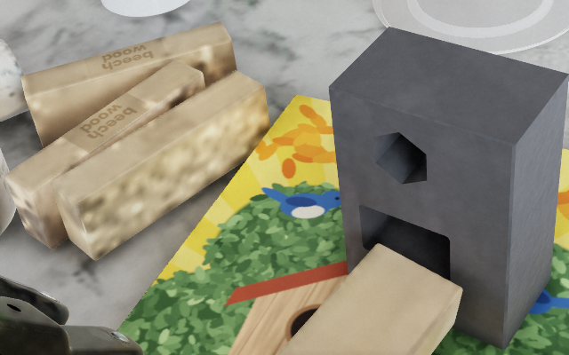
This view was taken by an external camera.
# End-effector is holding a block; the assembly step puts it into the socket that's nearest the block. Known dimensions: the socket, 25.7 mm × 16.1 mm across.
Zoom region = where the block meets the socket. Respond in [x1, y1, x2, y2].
[290, 95, 550, 355]
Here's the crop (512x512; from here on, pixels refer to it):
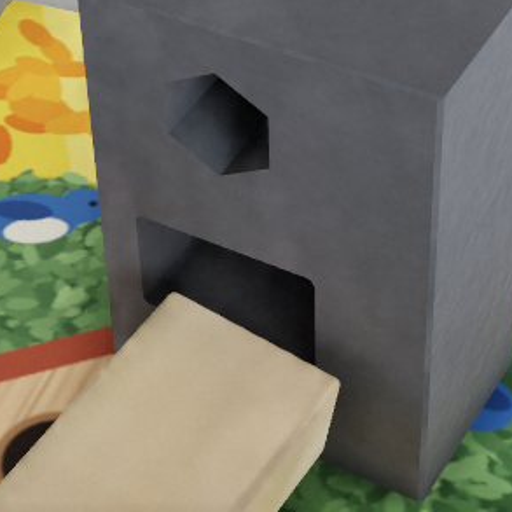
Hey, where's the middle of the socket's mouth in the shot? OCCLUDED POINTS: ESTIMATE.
x=225, y=291
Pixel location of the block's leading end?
x=249, y=368
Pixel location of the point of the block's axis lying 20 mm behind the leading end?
x=167, y=472
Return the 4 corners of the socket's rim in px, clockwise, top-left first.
x=135, y=214, x=314, y=281, x=315, y=369, x=143, y=301
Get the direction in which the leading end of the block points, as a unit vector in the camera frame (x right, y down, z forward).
[0.58, -0.57, 0.58]
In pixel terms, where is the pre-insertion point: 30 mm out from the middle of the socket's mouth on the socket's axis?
x=100, y=449
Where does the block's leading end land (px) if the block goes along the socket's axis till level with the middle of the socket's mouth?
x=265, y=347
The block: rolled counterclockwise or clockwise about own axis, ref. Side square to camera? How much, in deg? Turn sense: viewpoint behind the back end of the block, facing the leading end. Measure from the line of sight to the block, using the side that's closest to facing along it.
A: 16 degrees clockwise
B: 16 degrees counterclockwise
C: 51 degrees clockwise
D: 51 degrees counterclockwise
B
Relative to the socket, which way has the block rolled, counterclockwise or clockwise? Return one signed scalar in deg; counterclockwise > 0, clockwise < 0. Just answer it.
-9
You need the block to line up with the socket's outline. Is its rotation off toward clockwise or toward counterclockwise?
It's off toward clockwise.
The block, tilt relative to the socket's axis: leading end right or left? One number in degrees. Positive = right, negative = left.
1
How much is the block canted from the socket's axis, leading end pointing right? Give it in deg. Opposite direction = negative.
1
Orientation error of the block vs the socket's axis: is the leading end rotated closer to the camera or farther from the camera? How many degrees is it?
Farther, 1 degree
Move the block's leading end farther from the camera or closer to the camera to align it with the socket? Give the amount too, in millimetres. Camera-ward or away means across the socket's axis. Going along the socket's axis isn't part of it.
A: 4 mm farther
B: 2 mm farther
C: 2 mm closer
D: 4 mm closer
D
